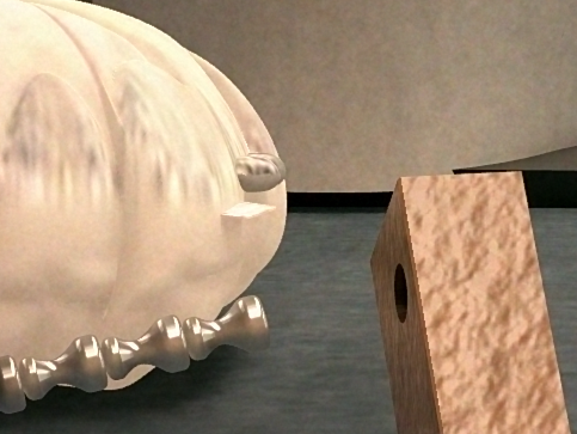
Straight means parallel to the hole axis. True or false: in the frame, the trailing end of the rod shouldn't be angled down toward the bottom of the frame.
True
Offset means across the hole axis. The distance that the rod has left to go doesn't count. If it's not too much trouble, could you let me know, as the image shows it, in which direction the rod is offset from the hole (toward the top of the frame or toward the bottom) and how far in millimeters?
Toward the bottom of the frame, 3.9 mm
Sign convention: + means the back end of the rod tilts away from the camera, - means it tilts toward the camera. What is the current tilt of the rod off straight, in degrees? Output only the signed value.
+2
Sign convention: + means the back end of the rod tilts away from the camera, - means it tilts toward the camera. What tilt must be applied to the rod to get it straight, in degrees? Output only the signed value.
-2
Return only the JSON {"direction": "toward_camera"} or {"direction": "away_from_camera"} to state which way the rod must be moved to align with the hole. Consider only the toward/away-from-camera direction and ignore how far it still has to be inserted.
{"direction": "toward_camera"}
